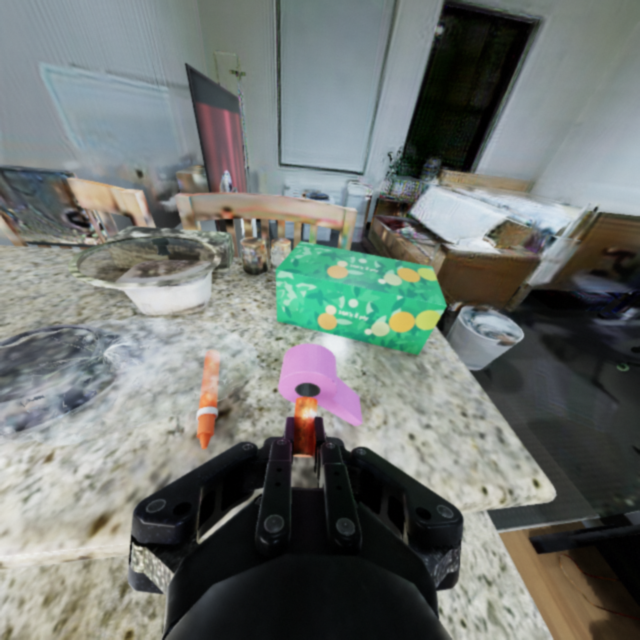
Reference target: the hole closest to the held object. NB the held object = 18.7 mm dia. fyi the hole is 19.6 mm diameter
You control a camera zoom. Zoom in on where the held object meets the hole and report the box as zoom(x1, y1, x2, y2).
zoom(250, 360, 370, 480)
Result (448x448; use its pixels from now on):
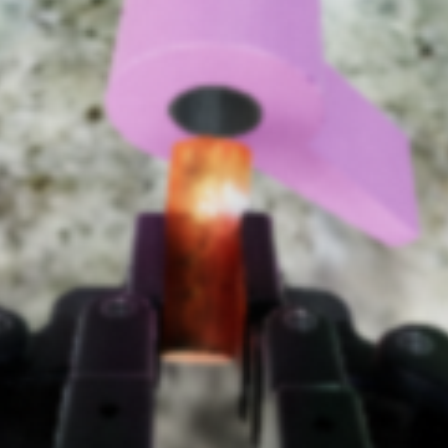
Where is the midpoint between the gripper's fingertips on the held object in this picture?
(202, 262)
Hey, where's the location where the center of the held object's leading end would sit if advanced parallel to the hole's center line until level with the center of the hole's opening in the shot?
(215, 108)
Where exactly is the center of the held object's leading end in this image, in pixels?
(211, 151)
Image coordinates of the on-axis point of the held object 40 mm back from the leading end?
(196, 354)
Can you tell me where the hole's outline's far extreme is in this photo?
(214, 135)
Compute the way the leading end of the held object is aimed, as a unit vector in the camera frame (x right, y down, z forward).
[0.04, -0.78, 0.62]
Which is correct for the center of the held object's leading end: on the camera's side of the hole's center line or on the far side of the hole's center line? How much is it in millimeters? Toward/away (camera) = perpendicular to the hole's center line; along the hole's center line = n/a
Camera's side, 1.9 mm
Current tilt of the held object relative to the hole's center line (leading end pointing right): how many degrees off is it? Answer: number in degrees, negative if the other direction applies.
0
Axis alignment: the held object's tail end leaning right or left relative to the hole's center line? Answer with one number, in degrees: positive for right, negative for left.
0
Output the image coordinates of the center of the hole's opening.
(215, 112)
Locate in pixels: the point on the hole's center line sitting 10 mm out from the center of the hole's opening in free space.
(212, 150)
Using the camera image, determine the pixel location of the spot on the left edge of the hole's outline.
(174, 110)
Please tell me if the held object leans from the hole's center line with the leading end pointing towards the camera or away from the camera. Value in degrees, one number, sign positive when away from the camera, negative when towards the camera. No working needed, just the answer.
-12
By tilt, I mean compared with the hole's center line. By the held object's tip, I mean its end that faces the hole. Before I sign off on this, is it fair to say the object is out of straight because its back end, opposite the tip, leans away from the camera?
Yes
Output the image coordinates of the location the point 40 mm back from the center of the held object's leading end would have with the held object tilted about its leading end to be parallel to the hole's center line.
(197, 342)
